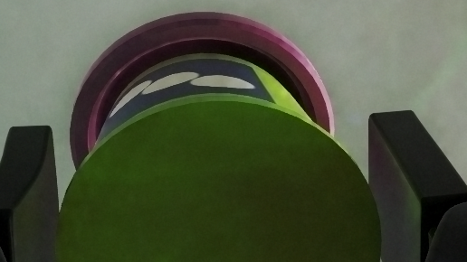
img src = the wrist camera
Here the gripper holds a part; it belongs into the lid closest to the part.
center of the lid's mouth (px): [202, 139]
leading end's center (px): [203, 141]
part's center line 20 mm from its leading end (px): [204, 181]
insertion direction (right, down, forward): [-0.01, -0.29, 0.96]
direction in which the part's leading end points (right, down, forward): [0.01, -0.21, 0.98]
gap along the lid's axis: 2.8 mm
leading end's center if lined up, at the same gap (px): [202, 145]
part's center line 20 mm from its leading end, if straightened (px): [207, 190]
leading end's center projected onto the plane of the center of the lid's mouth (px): [203, 135]
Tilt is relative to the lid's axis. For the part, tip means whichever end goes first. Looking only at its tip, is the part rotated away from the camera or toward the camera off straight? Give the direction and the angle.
Away from the camera, 4.7°
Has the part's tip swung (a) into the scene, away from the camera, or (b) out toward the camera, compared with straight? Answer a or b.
a
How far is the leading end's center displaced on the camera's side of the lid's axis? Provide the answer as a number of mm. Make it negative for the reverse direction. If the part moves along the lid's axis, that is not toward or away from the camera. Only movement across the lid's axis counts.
0.8
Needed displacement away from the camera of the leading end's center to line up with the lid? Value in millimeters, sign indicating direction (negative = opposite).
0.8
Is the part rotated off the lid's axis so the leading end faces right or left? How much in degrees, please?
1.2 degrees right
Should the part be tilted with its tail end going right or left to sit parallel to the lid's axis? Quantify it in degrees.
1.2 degrees right
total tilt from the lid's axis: 4.8 degrees
